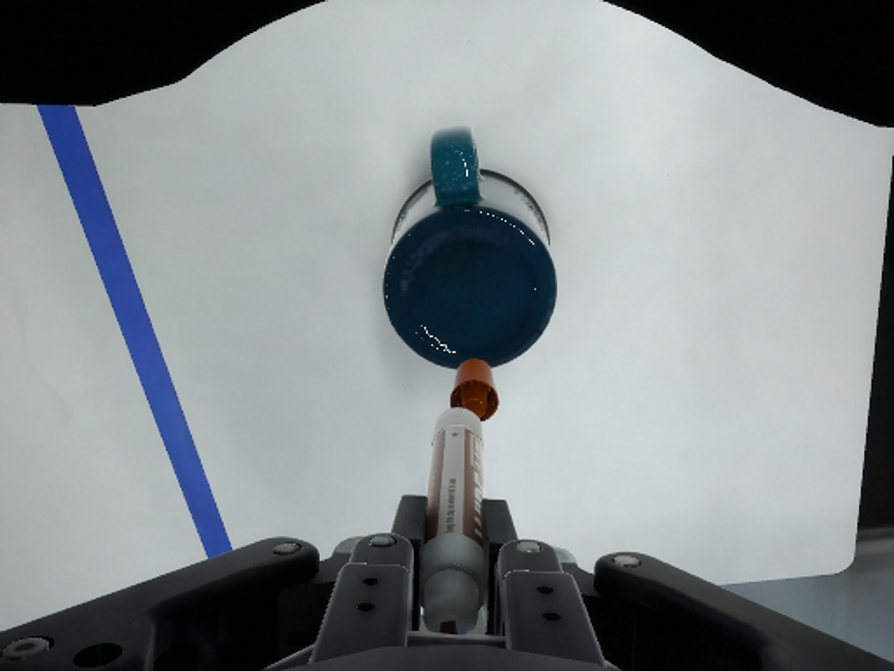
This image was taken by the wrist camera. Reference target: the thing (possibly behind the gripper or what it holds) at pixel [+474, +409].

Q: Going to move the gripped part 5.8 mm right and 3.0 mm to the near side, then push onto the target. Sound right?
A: No. Swing the gripped part's tail end 8 degrees to the far side, pivoting on its leading end. Then make that move, and slide it straight on.
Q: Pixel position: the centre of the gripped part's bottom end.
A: x=458, y=430
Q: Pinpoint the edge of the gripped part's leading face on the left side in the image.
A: x=433, y=429
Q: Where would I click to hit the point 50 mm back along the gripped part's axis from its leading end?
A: x=455, y=500
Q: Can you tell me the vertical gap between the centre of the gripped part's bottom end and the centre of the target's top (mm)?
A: 10.3 mm
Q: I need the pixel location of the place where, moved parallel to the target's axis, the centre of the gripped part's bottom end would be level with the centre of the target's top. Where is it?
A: x=458, y=415
